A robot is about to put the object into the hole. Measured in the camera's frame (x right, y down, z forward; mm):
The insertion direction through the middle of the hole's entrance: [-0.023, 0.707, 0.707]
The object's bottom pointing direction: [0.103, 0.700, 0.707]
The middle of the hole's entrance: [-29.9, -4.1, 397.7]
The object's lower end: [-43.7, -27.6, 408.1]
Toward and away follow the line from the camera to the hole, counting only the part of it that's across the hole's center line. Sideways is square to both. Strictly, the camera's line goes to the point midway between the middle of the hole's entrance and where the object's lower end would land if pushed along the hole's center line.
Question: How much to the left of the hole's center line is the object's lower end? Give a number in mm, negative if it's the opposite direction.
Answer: 11.5
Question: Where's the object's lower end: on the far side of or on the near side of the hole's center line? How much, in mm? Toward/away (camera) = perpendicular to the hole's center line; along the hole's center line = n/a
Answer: 25.3 mm to the far side
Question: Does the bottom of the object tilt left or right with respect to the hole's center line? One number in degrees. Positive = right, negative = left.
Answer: 7
